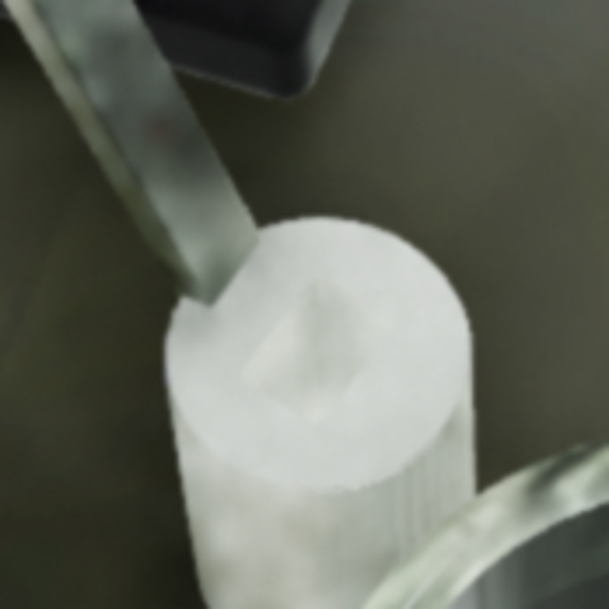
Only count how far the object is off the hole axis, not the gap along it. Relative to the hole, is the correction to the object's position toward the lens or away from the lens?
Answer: Toward the lens
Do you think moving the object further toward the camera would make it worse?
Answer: No
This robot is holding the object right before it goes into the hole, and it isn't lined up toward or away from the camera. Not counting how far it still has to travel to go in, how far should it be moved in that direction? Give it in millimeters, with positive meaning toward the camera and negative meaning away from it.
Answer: +6 mm
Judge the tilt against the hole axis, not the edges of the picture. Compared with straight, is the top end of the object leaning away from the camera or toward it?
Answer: Away
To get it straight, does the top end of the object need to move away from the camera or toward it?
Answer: Toward
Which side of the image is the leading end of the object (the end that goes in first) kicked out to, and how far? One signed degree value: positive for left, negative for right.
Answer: -15°
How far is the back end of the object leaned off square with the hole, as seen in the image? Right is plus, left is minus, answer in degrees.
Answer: -15°
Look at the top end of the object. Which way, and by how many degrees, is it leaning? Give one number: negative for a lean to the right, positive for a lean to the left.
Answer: +15°
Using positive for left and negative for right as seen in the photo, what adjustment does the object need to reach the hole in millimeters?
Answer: -7 mm
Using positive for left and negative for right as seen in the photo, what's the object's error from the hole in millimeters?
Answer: +7 mm
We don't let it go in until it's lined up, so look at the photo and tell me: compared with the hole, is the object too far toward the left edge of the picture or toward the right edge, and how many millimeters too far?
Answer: Toward the left edge, 7 mm
